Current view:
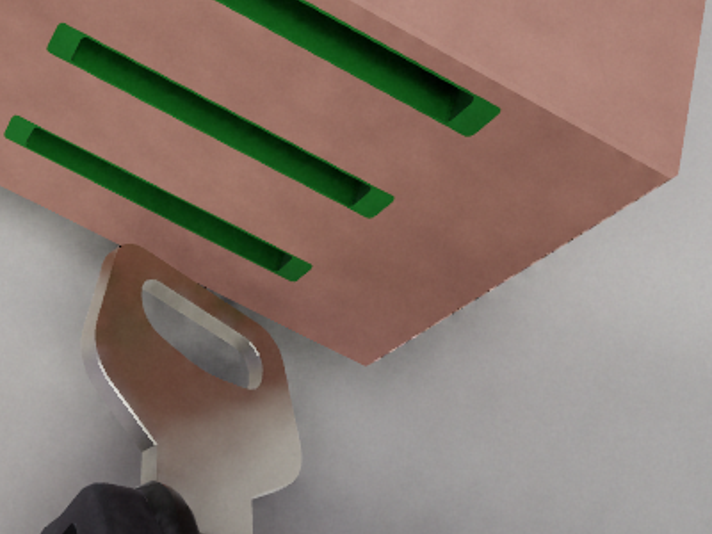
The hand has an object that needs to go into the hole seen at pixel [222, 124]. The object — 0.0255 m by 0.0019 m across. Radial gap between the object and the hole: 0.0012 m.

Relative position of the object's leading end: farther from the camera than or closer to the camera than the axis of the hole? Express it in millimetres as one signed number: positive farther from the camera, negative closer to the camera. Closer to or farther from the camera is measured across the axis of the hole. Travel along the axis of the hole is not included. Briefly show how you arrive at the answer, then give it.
Leading end at (197, 291), hole at (222, 124)
Gap along the axis ≈ 8.2 mm
Pushed straight in, it lands at (224, 219)
Its miss has a component of 86.7 px farther from the camera
Scale that way ≈ 5.77 px/mm
Offset = 86.7 / 5.77 = 15.0 mm
Answer: 15.0
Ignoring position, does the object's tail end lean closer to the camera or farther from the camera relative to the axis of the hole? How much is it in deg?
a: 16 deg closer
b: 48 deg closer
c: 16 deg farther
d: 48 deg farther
a
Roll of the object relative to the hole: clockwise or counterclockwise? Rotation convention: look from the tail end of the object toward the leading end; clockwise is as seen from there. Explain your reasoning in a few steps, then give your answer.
Across its leading end, its midline runs from (189, 295) to (204, 286)
Matched to the hole, that would run from (193, 297) to (201, 285)
So it's rolled about 22° clockwise
Answer: Clockwise
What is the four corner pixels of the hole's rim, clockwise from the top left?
(83, 35), (373, 188), (351, 207), (69, 60)
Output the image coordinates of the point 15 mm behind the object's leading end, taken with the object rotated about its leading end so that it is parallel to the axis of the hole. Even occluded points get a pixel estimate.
(140, 437)
